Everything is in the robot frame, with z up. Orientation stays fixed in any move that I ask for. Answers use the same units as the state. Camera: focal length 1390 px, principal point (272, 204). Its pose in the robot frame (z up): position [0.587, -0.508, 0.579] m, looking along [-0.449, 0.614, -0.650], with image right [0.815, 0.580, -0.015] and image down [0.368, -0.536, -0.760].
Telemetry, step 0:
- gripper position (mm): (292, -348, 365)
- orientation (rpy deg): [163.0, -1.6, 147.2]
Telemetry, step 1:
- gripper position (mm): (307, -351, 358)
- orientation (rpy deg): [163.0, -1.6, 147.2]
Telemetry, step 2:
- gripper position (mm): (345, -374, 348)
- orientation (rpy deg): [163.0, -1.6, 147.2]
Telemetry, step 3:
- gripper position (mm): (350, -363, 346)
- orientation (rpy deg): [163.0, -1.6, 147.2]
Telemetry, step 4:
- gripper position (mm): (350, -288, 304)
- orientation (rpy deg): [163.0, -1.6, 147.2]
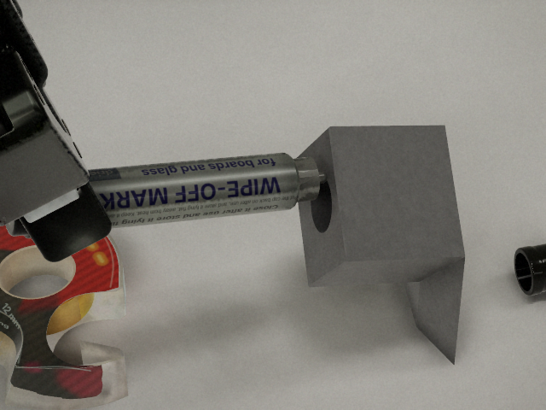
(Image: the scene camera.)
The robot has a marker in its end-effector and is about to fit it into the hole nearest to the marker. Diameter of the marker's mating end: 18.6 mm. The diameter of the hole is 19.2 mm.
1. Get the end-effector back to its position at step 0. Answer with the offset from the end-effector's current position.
(-58, -60, 61)

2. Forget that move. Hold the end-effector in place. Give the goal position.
(350, -288, 304)

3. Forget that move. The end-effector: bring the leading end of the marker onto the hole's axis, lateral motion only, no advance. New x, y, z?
(347, -289, 291)
